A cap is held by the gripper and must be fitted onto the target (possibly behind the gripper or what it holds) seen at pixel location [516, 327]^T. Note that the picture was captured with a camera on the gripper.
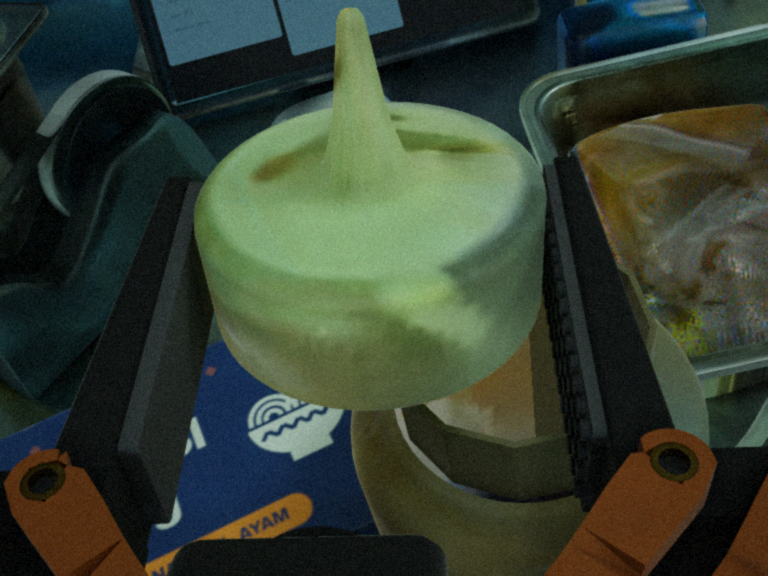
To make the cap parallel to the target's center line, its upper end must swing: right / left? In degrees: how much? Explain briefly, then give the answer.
Bottom at (378, 292)
50 mm back along its center line: (355, 64)
If it were straight, that would be at (327, 97)
The difference has a component of 29.9 px right
At about 6.15 px/mm, that's 29.9 / 6.15 = 4.9 mm
Its upper end leans asin(4.9 / 50) = 6° that way, so its bottom points left
Final answer: left, 6 deg
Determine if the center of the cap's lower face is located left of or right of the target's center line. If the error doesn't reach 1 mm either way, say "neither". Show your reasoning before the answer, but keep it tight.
Bottom at (378, 292), target at (516, 327)
Gap along the axis ≈ 19.7 mm
Pushed straight on, it lands at (393, 348)
Its miss has a component of 125.0 px left
Scale that way ≈ 4.64 px/mm
Offset = 125.0 / 4.64 = 26.9 mm
Final answer: left
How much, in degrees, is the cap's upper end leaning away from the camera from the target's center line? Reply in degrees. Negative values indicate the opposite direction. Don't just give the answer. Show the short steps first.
If it were straight, the cap would be seen about 40° from end-on
It's seen about 49° from end-on
Its upper end leans 49 - 40 = 9° away from the camera, so its bottom points toward the camera
Final answer: 9
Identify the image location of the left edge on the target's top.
(384, 349)
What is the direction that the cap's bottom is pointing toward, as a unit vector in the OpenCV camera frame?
[0.07, 0.76, 0.65]
